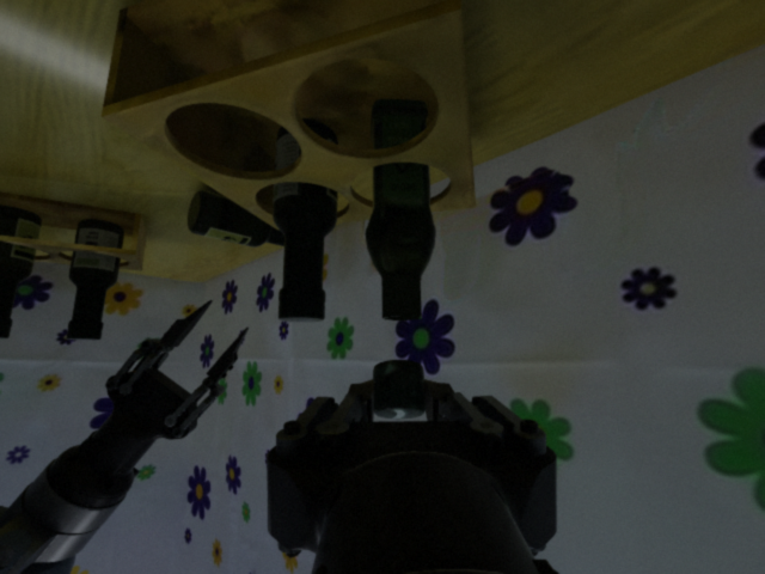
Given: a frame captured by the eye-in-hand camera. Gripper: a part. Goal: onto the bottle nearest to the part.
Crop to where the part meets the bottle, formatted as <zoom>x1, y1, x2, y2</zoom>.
<zoom>320, 310, 460, 450</zoom>
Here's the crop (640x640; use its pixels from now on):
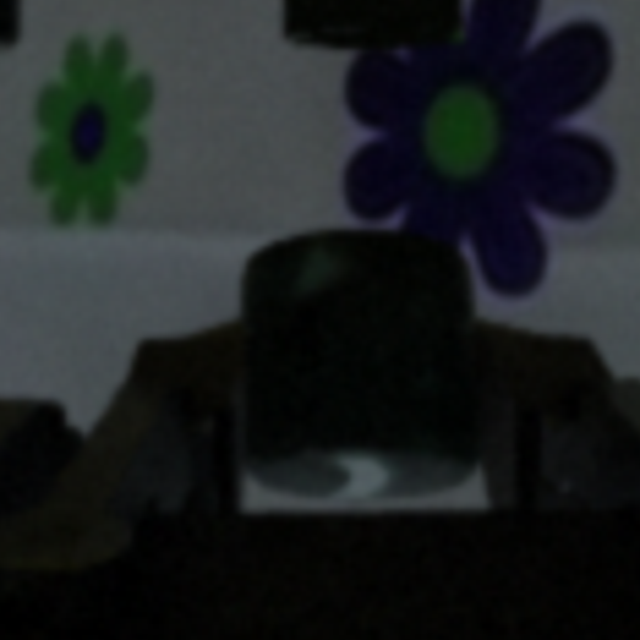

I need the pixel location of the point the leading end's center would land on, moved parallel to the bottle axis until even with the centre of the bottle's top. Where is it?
[352, 42]

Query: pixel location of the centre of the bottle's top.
[375, 39]

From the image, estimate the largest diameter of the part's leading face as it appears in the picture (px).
225

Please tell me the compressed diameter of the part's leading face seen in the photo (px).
76

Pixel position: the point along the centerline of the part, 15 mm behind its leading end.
[359, 370]

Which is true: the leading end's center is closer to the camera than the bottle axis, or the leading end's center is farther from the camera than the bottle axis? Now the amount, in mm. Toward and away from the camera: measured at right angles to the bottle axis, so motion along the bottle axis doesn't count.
Can't tell exactly from this view: somewhere between 6.0 mm closer and 22.0 mm farther. A closer look or another angle would help.

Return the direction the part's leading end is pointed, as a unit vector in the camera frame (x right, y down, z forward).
[0.00, -0.85, 0.53]

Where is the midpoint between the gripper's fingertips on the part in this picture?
[354, 339]

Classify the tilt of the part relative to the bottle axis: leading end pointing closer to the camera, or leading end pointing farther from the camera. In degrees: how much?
20° farther

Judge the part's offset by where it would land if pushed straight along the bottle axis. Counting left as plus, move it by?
-3.3 mm

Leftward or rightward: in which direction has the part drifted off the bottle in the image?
Leftward

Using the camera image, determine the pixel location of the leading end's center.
[356, 261]

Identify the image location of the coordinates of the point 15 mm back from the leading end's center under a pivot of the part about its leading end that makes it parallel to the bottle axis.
[358, 374]

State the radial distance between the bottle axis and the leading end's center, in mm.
4.7
